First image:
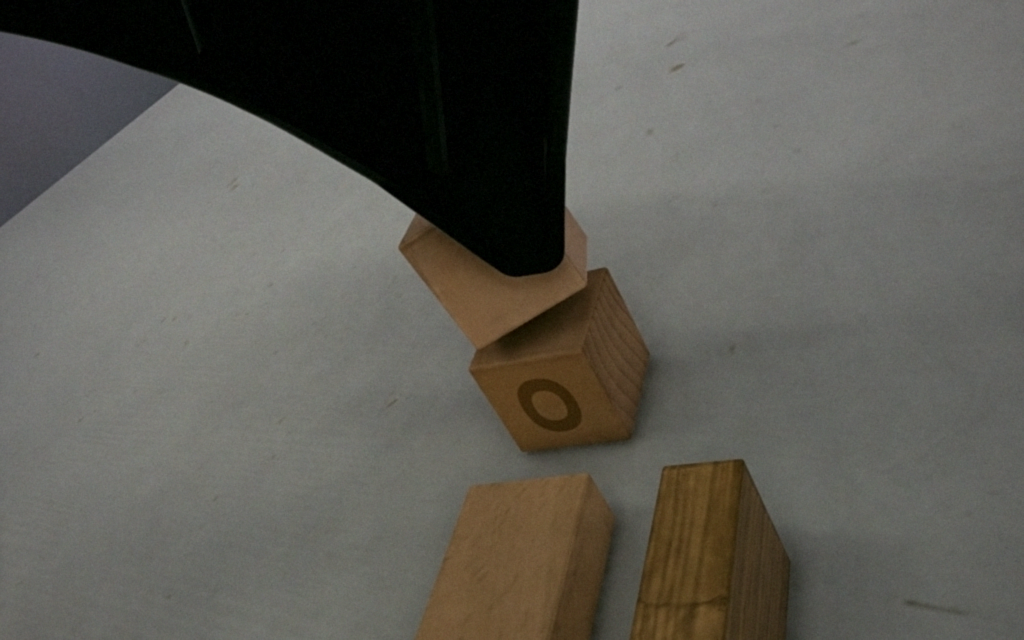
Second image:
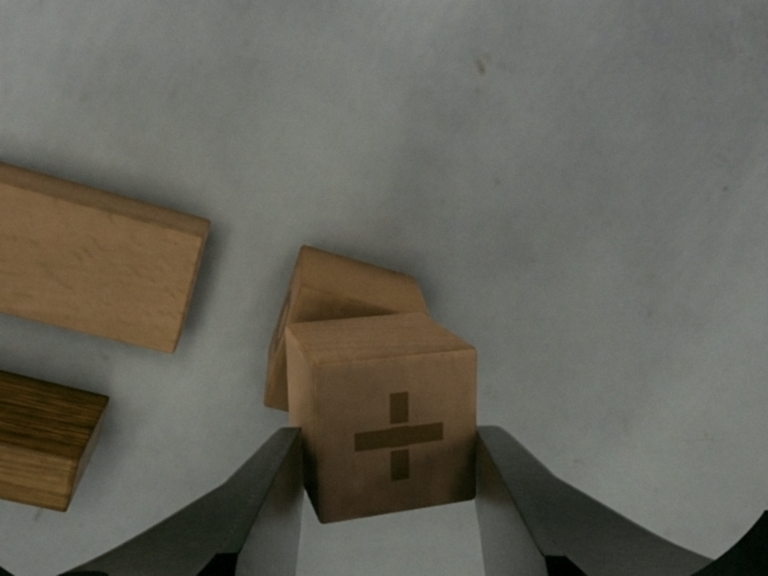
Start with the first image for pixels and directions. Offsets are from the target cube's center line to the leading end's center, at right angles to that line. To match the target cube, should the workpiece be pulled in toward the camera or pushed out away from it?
Pulled in
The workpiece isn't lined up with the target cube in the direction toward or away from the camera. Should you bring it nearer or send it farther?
Nearer
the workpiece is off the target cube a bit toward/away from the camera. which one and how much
away, 1 mm
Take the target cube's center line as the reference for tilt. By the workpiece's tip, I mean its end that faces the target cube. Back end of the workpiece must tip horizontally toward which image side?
Right
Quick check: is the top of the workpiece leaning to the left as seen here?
Yes.
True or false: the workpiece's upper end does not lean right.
true
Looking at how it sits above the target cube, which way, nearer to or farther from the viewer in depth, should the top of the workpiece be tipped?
Toward the viewer
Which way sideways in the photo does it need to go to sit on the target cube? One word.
left
